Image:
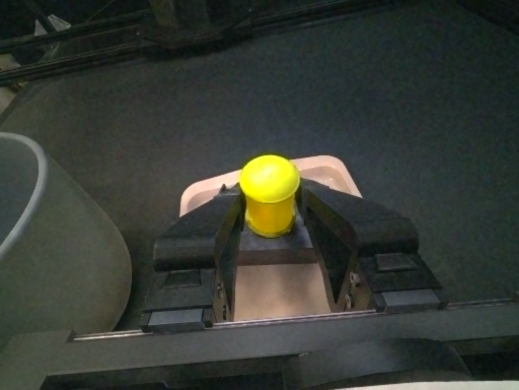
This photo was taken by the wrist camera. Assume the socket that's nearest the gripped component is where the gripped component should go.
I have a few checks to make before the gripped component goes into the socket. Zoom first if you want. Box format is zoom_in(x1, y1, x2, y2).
zoom_in(230, 150, 350, 270)
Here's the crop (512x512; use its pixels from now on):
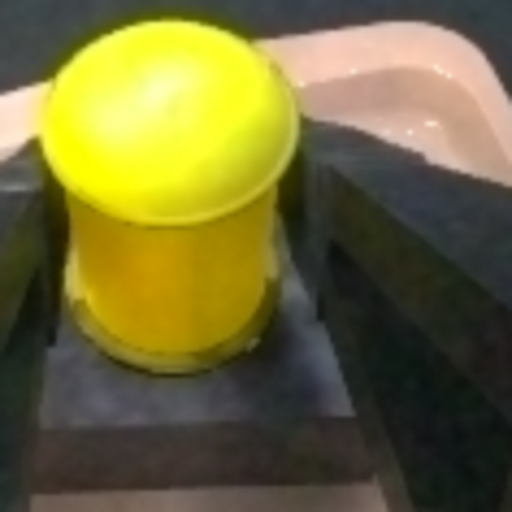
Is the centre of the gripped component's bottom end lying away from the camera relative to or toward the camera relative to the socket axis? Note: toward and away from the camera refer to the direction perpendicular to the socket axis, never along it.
Toward
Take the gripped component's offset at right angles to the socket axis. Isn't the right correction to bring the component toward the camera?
No
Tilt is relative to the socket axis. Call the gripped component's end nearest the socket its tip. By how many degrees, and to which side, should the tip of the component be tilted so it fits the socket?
4° to the right
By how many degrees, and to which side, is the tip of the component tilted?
4° to the left
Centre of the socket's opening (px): (175, 279)
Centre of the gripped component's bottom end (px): (173, 276)
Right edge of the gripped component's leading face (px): (278, 261)
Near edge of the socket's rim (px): (192, 375)
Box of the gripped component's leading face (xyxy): [66, 188, 279, 374]
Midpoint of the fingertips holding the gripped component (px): (164, 136)
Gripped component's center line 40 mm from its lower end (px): (169, 121)
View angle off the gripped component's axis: 30 degrees
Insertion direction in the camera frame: [0.13, 0.58, 0.80]
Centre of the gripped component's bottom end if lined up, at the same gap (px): (172, 265)
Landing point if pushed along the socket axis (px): (175, 290)
